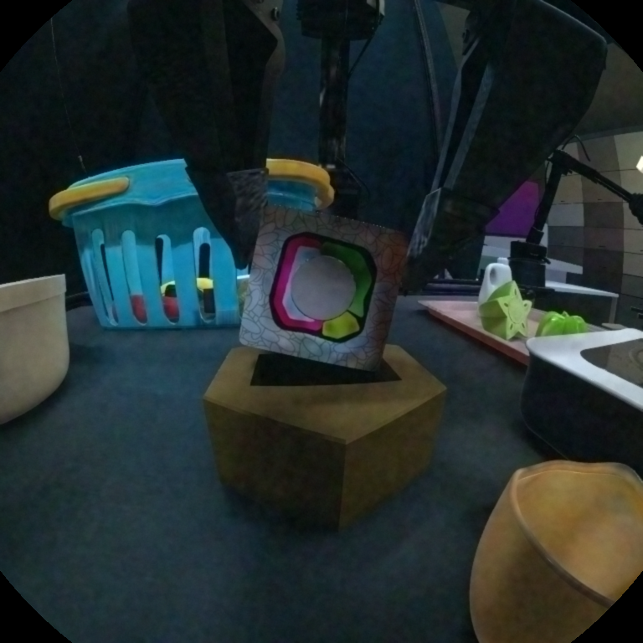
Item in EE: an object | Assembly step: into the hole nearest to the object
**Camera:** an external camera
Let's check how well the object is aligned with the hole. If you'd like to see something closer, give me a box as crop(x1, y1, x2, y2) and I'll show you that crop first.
crop(110, 170, 430, 490)
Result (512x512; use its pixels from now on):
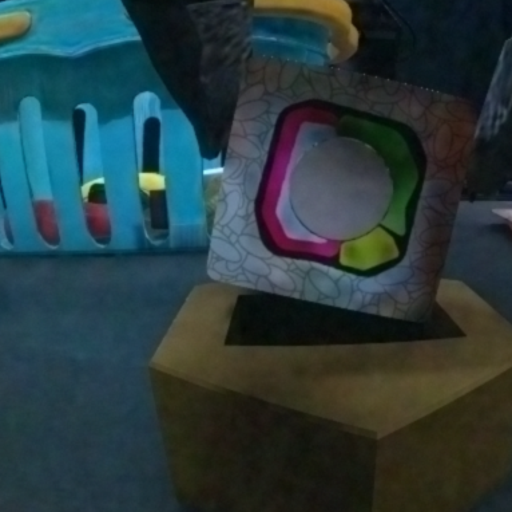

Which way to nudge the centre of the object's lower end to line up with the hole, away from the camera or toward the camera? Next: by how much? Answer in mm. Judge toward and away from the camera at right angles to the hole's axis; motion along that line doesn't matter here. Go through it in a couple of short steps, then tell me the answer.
Leading end at [319, 286], hole at [341, 315]
Gap along the axis ≈ 4.1 mm
Pushed straight in, it lands at [319, 307]
Its miss has a component of 7.1 px away from the camera
Scale that way ≈ 2.08 px/mm
Offset = 7.1 / 2.08 = 3.4 mm
So: toward, 3.4 mm

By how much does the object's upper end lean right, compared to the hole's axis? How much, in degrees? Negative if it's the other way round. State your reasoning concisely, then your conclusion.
Leading end at [319, 286]
30 mm back along its center line: [354, 121]
If it were straight, that would be at [321, 116]
The difference has a component of 33.6 px right
At about 5.82 px/mm, that's 33.6 / 5.82 = 5.8 mm
Its upper end leans asin(5.8 / 30) = 11° that way, so its leading end points left
So: 11

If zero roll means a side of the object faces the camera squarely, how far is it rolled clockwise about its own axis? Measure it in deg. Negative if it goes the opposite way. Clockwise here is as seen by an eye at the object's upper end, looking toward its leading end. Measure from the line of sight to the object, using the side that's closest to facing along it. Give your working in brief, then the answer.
Across its leading end, its midline runs from [221, 265] to [417, 306]
Square to the camera, that would run from [221, 265] to [418, 306]
So it's rolled about 0°
So: 0

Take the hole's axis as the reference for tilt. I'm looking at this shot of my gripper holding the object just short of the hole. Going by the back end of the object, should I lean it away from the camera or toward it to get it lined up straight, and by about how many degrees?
Toward the camera, 4°

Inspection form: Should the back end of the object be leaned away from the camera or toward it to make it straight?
The back end should be leaned 4° toward the camera.

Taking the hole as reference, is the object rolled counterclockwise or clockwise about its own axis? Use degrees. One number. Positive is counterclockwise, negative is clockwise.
-7

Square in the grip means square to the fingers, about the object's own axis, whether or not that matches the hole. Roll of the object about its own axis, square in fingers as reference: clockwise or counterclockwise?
counterclockwise

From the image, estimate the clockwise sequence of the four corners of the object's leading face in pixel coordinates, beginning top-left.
[204, 278], [234, 254], [409, 291], [428, 325]

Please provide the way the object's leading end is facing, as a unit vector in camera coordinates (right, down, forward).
[-0.21, 0.97, 0.15]
